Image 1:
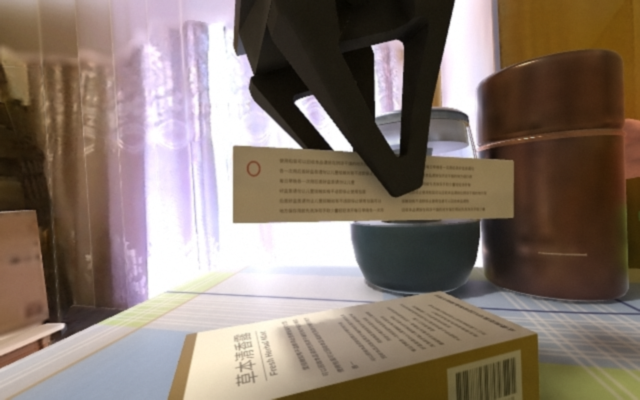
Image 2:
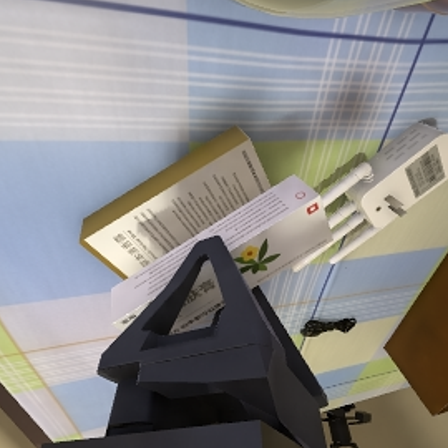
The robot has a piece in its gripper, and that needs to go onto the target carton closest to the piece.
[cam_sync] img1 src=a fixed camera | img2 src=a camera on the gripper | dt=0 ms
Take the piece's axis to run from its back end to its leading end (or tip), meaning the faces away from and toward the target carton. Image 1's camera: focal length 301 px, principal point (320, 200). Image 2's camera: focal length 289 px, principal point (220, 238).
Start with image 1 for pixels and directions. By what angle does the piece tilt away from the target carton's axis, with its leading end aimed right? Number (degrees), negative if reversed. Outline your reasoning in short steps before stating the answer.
Leading end at (374, 217)
10 mm back along its center line: (374, 196)
If it were straight, that would be at (373, 196)
The difference has a component of 1.1 px right
At about 2.2 px/mm, that's 1.1 / 2.2 = 0.5 mm
Its back end leans asin(0.5 / 10) = 3° that way, so its leading end points left
Answer: -3
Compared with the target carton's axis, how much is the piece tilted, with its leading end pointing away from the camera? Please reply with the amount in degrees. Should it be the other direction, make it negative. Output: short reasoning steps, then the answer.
If it were straight, the piece would be seen about 85° from end-on
It's seen about 87° from end-on
Its back end leans 87 - 85 = 2° away from the camera, so its leading end points towards the camera
Answer: -2
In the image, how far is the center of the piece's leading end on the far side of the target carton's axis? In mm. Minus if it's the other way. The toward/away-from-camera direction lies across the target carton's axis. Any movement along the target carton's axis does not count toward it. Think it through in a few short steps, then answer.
Image 1: leading end at (374, 217), target carton at (352, 333)
Image 2: leading end at (214, 251), target carton at (183, 221)
Let g be the gap along the axis, d the offset away from image 1's camera, and s the offset to the right in image 1
s ≈ 12.3 mm
In image 1 it looks 48.6 mm out along the axis: 0.9 g + 0.43 d - 0.02 s = 48.6
In image 2 it looks 22.6 mm out along the axis: 0.58 g - 0.81 d + 0.09 s = 22.6
Solving: g = 49.9 mm, d = 9.2 mm
Answer: 9.2
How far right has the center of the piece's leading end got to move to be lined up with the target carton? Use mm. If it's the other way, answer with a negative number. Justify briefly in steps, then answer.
Leading end at (374, 217), target carton at (352, 333)
Gap along the axis ≈ 49.8 mm
Pushed straight on, it lands at (379, 324)
Its miss has a component of 27.4 px right
Scale that way ≈ 2.23 px/mm
Offset = 27.4 / 2.23 = 12.3 mm
Answer: -12.3
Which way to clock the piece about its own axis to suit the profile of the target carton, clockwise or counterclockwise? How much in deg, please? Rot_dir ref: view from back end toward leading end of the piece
0°
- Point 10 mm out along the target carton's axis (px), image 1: (351, 311)
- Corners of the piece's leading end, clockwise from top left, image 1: (231, 217), (457, 214), (514, 218), (232, 223)
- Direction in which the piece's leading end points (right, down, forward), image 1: [0.00, 1.00, 0.00]
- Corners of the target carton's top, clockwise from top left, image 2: (77, 243), (250, 137), (278, 202), (131, 286)
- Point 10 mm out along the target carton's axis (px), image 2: (185, 229)
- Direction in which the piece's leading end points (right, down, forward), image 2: [-0.30, -0.57, 0.77]
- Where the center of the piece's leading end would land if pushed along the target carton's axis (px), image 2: (198, 209)
